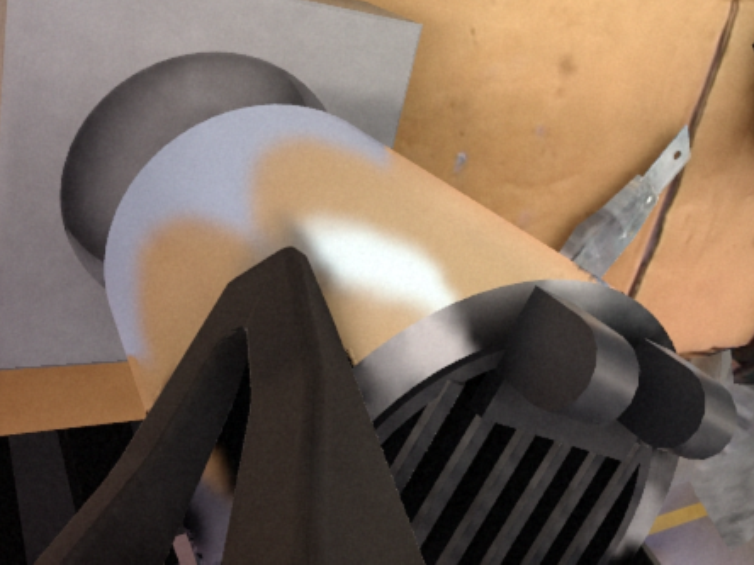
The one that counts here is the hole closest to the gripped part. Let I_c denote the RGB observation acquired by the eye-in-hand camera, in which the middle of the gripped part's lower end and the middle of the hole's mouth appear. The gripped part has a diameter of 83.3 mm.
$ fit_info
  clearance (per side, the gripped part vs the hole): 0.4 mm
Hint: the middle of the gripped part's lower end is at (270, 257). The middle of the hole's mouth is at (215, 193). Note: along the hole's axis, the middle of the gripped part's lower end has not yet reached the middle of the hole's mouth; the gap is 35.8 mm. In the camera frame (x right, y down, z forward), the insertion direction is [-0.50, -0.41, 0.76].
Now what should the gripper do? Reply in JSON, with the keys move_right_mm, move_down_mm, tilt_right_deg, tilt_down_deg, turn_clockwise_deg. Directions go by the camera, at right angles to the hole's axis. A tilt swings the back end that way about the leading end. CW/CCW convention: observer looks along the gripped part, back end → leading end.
{"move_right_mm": -3.8, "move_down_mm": -5.4, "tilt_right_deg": 2, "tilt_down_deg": 4, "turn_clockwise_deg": 0}
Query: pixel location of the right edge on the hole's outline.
(343, 165)
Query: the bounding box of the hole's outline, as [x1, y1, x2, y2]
[60, 52, 343, 316]
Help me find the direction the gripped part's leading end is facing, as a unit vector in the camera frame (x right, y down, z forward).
[-0.48, -0.37, 0.80]
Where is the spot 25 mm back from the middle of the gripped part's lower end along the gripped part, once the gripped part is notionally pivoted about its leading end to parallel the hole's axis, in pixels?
(306, 301)
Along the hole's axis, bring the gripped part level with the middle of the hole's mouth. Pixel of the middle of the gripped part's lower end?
(229, 206)
